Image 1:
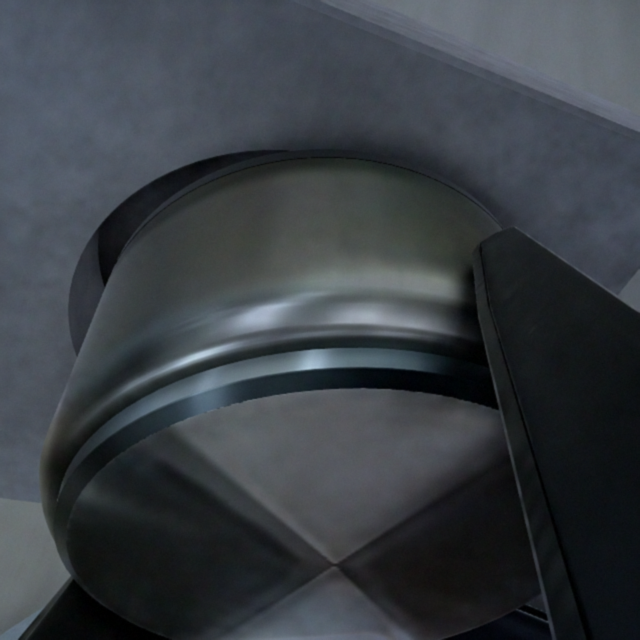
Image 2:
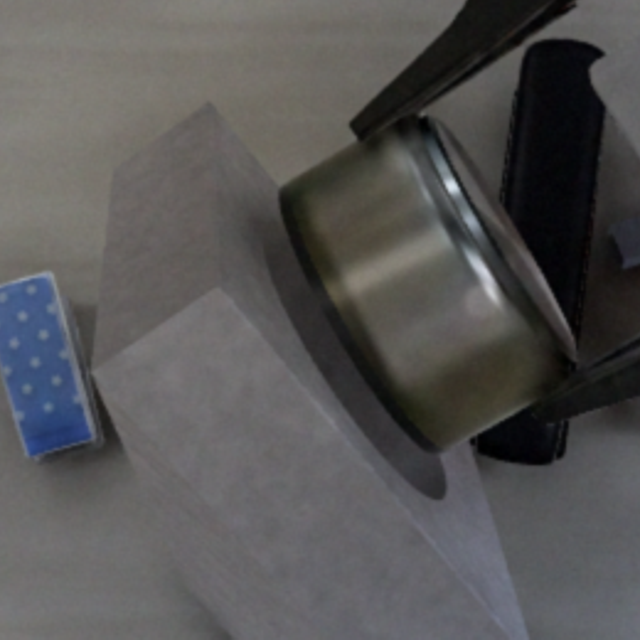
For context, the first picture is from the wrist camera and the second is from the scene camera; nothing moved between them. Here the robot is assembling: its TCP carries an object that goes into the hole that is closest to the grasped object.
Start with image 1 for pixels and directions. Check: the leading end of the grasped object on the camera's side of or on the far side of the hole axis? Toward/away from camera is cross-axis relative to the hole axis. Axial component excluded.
Camera's side

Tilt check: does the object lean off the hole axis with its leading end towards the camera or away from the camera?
Towards

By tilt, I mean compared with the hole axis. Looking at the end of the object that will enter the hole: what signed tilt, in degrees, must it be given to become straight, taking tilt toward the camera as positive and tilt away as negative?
-3°
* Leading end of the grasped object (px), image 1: (319, 346)
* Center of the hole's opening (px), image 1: (276, 341)
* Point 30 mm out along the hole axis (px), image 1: (282, 477)
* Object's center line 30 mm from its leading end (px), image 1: (330, 503)
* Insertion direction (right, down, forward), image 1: [-0.09, -0.61, 0.79]
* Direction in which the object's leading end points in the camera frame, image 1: [-0.05, -0.65, 0.76]
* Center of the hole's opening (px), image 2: (356, 362)
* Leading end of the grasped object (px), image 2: (362, 317)
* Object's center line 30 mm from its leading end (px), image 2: (475, 251)
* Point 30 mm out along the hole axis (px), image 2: (465, 289)
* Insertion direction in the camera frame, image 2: [-0.80, 0.56, 0.19]
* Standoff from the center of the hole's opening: 6 mm
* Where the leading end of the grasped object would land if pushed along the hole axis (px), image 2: (339, 332)
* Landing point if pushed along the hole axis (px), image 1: (316, 323)
